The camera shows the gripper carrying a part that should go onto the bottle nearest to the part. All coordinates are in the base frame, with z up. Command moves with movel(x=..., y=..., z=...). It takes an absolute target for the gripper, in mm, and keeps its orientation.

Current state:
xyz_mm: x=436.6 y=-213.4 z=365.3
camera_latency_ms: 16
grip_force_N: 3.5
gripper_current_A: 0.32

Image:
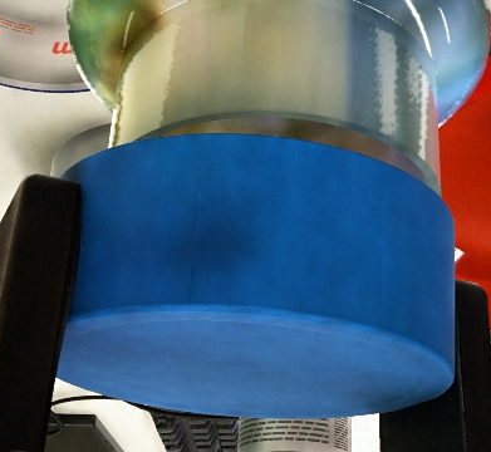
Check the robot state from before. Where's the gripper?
x=436.6 y=-213.4 z=365.3
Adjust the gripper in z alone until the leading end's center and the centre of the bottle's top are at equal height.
movel(x=436.6, y=-213.4, z=358.7)
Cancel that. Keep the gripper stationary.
movel(x=436.6, y=-213.4, z=365.3)
